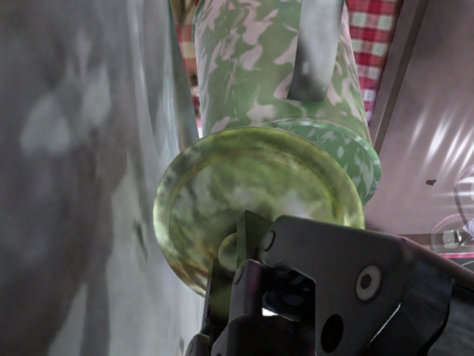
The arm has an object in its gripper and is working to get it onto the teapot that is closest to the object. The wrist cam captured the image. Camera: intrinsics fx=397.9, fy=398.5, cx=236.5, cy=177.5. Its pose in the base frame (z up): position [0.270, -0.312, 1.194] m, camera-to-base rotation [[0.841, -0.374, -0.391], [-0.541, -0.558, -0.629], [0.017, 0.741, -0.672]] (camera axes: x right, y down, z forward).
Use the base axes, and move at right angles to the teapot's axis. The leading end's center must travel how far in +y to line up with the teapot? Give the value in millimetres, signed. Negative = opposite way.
-23

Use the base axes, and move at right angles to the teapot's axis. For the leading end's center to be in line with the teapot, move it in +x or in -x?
+x

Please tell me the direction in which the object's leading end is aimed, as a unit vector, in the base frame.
[-0.11, -0.49, -0.86]

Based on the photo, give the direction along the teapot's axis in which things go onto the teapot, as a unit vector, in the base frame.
[0.00, 0.00, -1.00]

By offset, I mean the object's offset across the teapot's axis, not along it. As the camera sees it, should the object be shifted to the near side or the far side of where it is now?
the far side

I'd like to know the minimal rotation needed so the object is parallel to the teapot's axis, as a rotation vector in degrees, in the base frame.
[30, -6, 0]

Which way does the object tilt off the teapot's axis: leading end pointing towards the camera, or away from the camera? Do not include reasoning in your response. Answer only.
away

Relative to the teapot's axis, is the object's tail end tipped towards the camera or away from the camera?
towards

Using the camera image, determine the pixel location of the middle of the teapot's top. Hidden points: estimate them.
[290, 187]

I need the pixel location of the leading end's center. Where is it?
[255, 225]

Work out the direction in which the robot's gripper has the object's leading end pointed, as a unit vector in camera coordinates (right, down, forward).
[0.16, -0.32, 0.93]

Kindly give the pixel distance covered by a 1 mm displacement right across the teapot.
1.8

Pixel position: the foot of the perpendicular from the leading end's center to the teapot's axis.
[298, 241]

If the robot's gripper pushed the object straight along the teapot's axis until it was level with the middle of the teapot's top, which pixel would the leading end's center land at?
[252, 170]
